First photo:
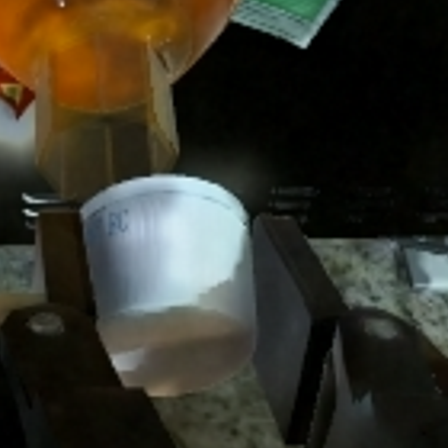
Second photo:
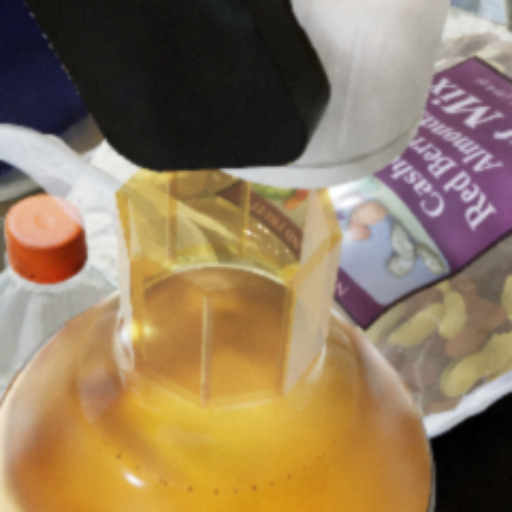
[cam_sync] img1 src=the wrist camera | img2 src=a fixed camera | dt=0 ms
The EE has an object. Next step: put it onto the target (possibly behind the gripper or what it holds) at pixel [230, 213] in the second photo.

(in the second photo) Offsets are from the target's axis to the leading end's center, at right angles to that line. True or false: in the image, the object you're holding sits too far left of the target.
False
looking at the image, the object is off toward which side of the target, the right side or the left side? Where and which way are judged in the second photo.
the right side
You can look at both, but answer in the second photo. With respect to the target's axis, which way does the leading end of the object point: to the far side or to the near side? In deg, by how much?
3 degrees to the far side
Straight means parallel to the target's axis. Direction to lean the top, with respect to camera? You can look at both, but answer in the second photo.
Away from the camera.
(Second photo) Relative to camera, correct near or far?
Near
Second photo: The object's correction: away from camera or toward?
Toward the camera.
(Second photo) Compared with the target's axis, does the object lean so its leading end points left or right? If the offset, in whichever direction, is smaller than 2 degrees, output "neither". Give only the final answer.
neither
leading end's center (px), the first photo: [159, 232]
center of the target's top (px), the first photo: [107, 162]
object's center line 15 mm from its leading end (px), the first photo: [164, 306]
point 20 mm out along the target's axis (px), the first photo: [114, 251]
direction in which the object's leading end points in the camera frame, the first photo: [0.04, -0.82, 0.57]
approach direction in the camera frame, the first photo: [0.00, -0.80, 0.59]
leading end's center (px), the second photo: [287, 80]
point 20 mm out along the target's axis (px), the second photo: [238, 76]
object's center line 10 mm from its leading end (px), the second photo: [296, 8]
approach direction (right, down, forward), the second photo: [-0.17, 0.58, 0.80]
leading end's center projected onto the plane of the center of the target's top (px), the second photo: [278, 171]
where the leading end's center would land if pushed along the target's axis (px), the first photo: [152, 173]
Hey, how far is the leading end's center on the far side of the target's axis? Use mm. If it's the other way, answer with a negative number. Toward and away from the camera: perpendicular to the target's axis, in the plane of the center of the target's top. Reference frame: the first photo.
+4.2
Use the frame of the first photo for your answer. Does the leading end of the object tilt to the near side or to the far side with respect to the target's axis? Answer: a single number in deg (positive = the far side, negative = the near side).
-1
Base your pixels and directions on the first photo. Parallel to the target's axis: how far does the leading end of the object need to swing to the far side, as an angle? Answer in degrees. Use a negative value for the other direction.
+1
